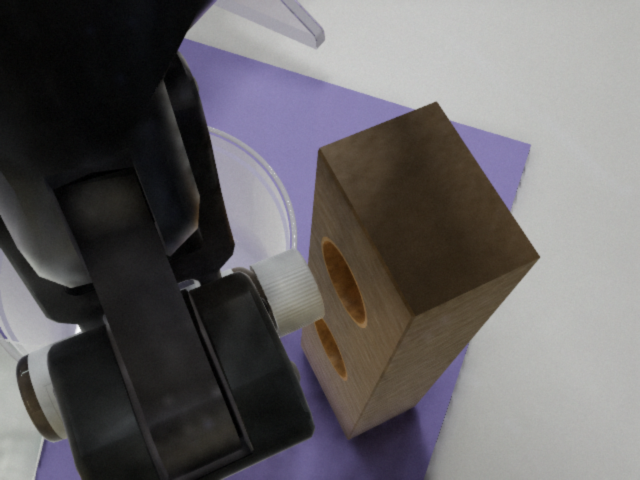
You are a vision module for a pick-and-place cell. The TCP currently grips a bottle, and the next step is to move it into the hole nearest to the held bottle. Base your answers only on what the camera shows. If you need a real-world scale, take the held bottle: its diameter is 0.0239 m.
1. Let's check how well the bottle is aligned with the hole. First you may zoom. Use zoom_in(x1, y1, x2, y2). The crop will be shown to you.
zoom_in(240, 180, 450, 390)
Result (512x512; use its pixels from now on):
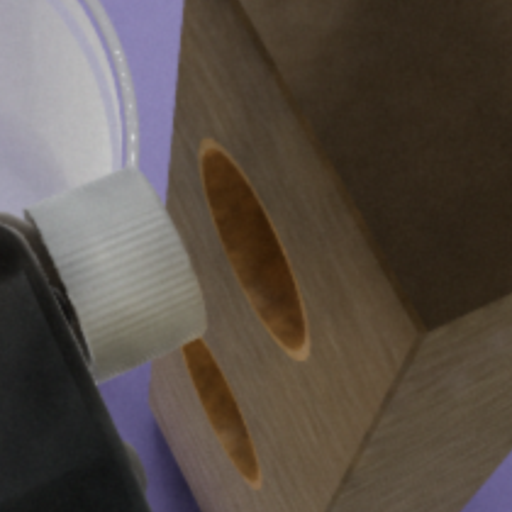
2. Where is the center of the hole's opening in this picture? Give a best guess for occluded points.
x=252, y=249
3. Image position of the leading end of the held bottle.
x=170, y=248
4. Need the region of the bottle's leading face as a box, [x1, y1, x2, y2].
[132, 163, 210, 333]
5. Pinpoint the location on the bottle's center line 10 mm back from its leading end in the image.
x=89, y=283
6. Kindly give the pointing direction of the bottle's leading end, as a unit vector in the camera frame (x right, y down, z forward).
[0.90, -0.38, 0.19]
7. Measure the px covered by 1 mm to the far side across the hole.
2.1
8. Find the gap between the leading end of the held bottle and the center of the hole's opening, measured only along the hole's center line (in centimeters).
0.78 cm
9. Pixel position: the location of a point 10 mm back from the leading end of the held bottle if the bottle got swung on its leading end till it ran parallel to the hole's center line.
x=90, y=284
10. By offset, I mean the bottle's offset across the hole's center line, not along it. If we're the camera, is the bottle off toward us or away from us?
away from us
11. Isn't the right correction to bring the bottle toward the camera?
Yes
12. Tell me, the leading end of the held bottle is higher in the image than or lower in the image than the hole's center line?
higher
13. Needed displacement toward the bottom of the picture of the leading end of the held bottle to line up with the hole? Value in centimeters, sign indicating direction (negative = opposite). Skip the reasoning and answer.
0.39
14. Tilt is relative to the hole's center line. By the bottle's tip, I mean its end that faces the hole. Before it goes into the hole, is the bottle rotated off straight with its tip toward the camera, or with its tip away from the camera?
It's rotated with its tip toward the camera.
